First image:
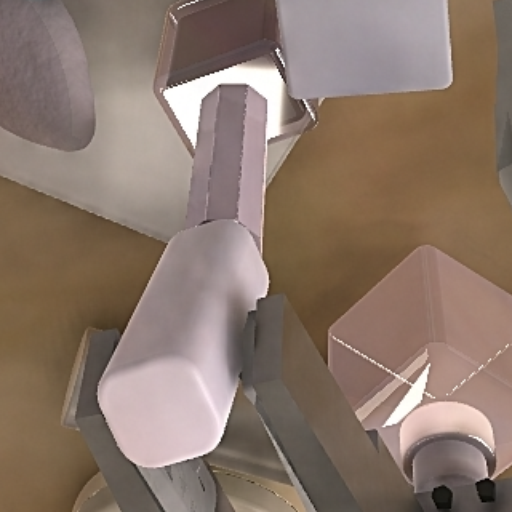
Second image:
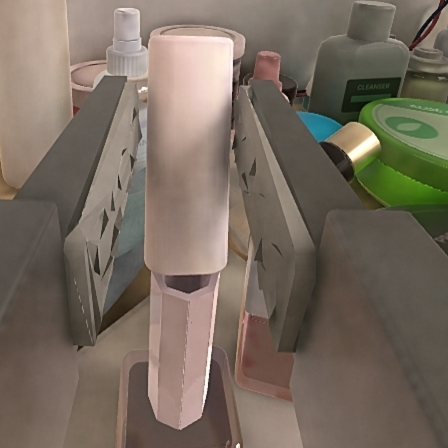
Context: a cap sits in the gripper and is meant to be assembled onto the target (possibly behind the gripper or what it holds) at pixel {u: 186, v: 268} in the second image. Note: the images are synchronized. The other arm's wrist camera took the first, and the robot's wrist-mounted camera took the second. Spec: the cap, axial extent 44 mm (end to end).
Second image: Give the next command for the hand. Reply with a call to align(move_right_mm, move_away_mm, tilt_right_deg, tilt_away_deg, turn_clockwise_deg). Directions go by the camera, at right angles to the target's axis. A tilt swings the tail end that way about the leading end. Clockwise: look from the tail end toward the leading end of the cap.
align(0.6, -0.2, 2, -17, 0)

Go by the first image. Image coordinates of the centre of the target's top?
(222, 249)

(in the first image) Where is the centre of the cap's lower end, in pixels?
(217, 266)

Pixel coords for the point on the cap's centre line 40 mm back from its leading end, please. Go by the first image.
(163, 400)

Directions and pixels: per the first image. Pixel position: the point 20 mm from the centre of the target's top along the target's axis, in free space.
(214, 337)

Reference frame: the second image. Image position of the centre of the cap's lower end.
(184, 252)

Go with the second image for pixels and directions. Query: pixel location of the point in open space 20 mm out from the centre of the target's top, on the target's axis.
(191, 188)

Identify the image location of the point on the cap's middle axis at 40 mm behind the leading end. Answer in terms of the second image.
(188, 55)

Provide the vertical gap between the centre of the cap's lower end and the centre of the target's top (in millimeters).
4.1 mm

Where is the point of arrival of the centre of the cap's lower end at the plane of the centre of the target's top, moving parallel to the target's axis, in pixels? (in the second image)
(183, 267)

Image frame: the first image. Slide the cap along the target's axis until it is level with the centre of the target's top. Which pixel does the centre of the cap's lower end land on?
(219, 249)

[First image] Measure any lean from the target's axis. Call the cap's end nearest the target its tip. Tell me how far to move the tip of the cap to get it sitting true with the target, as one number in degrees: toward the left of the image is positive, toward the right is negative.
8°
